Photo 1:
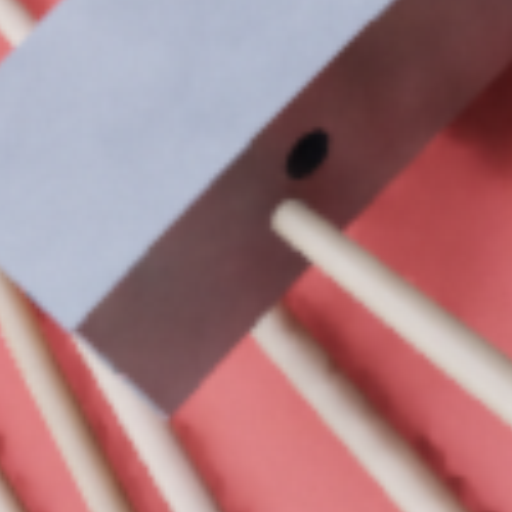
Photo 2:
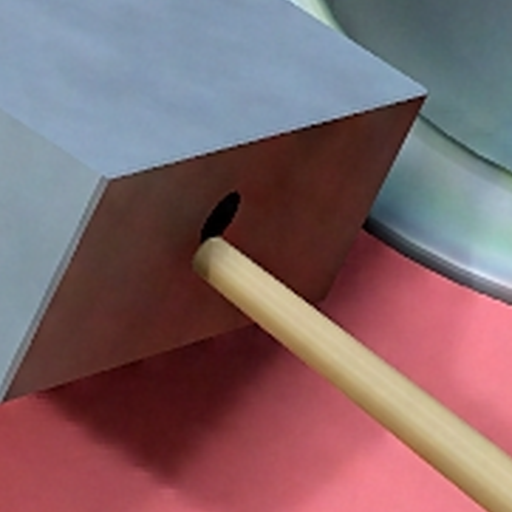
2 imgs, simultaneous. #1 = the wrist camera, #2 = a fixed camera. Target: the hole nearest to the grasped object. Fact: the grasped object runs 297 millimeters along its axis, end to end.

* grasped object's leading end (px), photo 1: x=283, y=212
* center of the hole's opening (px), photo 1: x=307, y=154
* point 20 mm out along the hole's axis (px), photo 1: x=425, y=247
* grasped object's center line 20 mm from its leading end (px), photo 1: x=409, y=311
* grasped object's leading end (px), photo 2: x=202, y=250
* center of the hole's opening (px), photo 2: x=220, y=219
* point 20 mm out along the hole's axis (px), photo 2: x=379, y=324
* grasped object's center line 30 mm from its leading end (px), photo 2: x=434, y=433
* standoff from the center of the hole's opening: 2 mm
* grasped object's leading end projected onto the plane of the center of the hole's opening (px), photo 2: x=184, y=238
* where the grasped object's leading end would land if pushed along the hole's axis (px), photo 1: x=271, y=202
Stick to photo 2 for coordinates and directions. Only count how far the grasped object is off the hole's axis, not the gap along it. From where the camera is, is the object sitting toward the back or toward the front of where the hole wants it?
front
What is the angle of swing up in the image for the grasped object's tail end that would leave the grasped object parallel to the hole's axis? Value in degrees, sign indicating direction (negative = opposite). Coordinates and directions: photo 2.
4.6
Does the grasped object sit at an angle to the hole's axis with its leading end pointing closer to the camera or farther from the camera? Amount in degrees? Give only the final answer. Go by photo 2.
closer, 3.6°
